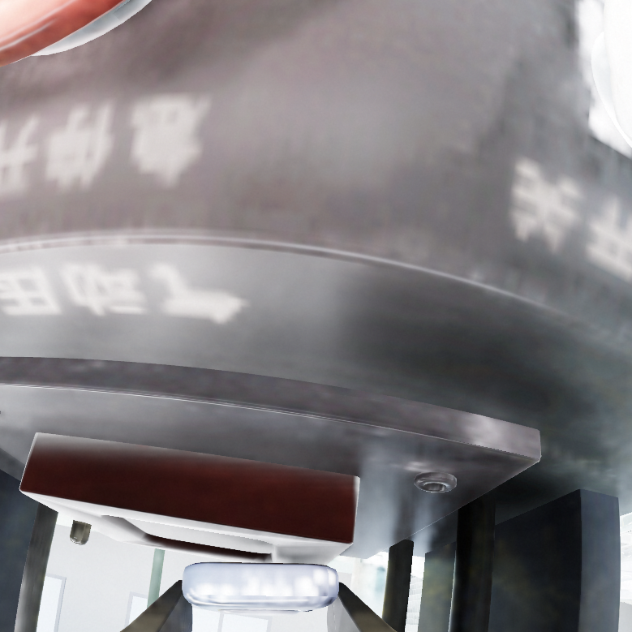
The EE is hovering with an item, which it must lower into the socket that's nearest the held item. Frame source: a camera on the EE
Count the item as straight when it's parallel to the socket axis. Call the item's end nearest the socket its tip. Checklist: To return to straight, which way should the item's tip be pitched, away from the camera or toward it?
The tip should be pitched 3° toward the camera.

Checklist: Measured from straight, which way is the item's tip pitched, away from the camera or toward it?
The tip is pitched 3° away from the camera.

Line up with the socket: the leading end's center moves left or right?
Left

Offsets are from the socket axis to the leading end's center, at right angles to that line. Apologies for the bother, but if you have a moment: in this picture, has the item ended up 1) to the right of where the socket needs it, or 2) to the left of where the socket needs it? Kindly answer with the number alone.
1

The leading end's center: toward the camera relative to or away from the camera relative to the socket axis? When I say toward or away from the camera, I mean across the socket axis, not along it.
Toward

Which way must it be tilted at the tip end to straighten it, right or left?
right

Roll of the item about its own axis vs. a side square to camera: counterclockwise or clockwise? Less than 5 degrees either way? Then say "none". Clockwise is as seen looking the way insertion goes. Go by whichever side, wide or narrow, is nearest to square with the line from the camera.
none

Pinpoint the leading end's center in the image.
[259, 573]

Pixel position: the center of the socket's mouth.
[196, 543]

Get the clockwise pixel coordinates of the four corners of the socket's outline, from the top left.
[90, 511], [277, 542], [275, 564], [146, 543]

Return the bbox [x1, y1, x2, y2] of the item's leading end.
[178, 559, 344, 581]

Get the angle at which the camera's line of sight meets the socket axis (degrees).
83

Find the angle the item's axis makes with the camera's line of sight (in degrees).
83

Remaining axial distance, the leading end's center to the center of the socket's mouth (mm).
6.3 mm

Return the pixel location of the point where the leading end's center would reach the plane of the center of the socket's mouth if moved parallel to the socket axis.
[262, 551]

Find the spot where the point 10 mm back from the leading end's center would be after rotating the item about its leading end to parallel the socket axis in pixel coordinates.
[253, 608]

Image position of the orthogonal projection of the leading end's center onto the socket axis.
[193, 564]
